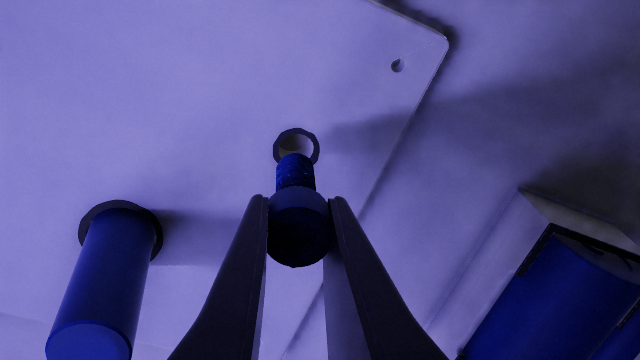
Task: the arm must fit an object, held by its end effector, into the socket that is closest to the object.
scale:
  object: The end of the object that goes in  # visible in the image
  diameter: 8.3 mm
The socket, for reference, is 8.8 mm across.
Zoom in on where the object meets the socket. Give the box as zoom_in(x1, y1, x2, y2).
zoom_in(160, 50, 360, 250)
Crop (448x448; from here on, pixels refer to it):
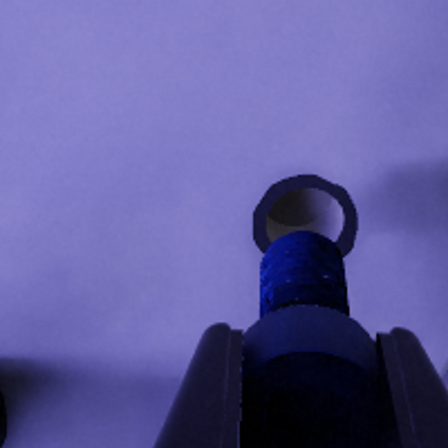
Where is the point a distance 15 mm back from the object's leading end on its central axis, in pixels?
(303, 341)
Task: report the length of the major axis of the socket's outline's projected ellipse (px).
80
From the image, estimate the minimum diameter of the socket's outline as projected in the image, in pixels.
72
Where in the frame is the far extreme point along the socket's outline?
(314, 259)
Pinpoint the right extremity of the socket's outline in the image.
(344, 214)
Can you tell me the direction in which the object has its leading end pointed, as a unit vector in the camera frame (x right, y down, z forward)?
[-0.04, -0.45, 0.89]
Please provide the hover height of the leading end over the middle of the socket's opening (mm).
17.0
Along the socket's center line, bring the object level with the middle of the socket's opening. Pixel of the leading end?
(284, 197)
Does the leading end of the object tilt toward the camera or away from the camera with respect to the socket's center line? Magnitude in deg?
2° away
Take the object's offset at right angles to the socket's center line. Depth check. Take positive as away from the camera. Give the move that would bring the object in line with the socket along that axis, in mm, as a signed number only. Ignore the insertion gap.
+3.8
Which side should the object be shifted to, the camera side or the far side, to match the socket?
The far side, 3.8 mm.
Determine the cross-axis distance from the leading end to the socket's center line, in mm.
4.1
